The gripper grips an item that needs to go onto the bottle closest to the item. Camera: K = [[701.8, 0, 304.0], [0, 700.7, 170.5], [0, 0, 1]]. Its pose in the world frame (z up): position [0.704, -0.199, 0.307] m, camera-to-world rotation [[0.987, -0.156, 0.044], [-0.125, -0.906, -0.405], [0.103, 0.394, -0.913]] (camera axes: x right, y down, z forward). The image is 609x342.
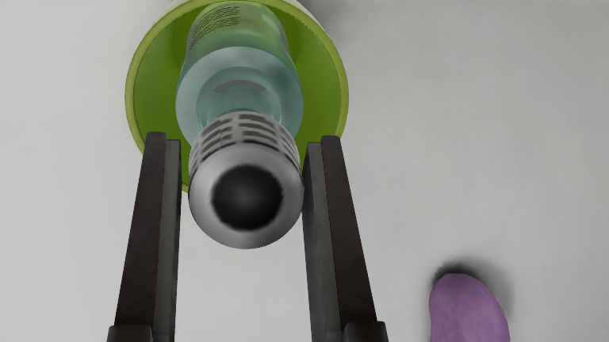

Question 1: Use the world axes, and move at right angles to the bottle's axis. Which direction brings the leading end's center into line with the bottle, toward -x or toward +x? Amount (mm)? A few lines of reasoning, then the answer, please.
Move to the right ≈ -0.4 mm, along [0.99, -0.10, 0.00]
Move away from the viewer ≈ 2.0 mm, along [-0.10, -0.99, 0.00]
x: -0.4 × 0.99 + 2.0 × -0.1 = -0.6 mm
So: -x, 0.6 mm
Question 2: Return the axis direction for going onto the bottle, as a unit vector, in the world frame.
[0.00, 0.00, -1.00]
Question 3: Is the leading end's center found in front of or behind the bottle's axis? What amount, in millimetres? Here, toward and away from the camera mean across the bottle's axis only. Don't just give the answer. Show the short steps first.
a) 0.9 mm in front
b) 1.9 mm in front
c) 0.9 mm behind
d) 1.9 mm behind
Leading end at (244, 164), bottle at (241, 142)
Gap along the axis ≈ 20.6 mm
Pushed straight on, it lands at (242, 135)
Its miss has a component of 6.6 px toward the viewer
Scale that way ≈ 3.39 px/mm
Offset = 6.6 / 3.39 = 1.9 mm
So: b
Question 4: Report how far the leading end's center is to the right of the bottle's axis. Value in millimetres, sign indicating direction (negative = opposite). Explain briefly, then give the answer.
Leading end at (244, 164), bottle at (241, 142)
Gap along the axis ≈ 20.6 mm
Pushed straight on, it lands at (242, 135)
Its miss has a component of 1.5 px to the right
Scale that way ≈ 3.64 px/mm
Offset = 1.5 / 3.64 = 0.4 mm
So: +0.4
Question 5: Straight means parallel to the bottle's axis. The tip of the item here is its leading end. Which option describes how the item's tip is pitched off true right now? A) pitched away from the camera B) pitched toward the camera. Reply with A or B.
A
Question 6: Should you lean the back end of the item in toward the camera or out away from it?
away
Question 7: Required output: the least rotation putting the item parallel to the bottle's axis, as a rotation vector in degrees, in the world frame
[4, -1, 0]
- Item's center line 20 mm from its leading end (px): (246, 193)
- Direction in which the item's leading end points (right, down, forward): [-0.10, -0.32, 0.94]
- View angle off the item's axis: 19°
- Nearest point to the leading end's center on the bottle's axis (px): (243, 171)
